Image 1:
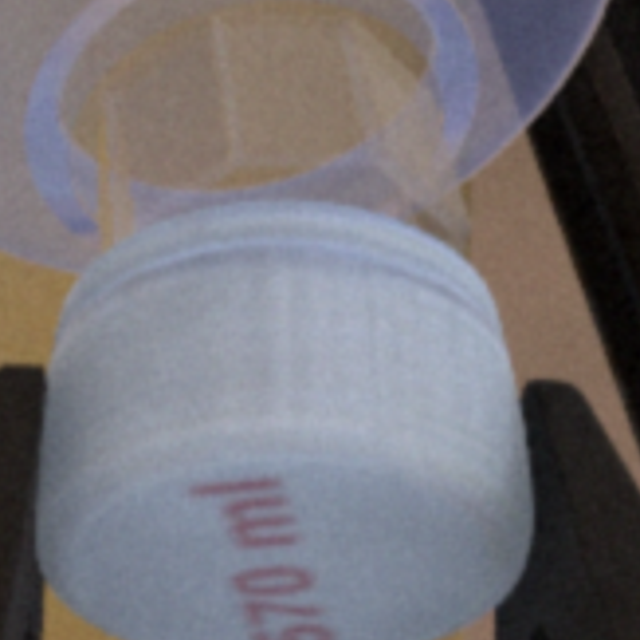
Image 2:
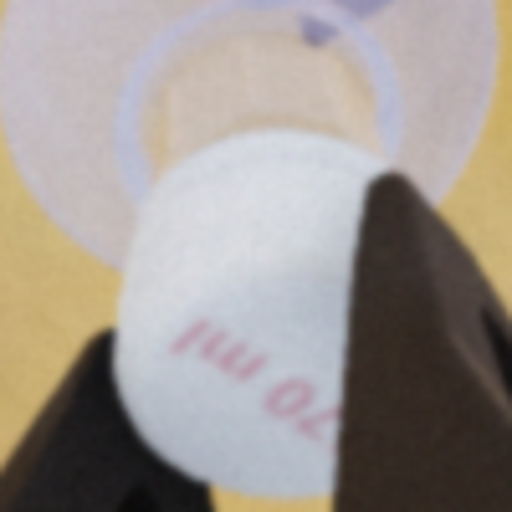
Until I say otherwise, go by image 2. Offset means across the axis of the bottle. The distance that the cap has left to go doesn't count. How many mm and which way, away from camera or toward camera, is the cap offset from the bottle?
2.4 mm away from the camera.
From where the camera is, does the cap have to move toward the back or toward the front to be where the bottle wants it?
front
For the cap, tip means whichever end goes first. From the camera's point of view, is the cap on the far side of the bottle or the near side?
The far side
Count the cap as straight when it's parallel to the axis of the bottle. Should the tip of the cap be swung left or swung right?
It should be swung left.
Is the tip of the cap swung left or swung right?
It's swung right.
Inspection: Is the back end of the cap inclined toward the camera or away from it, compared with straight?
The back end is inclined 6° away from the camera.
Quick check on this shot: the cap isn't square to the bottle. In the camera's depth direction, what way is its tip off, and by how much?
Toward the camera, 6°
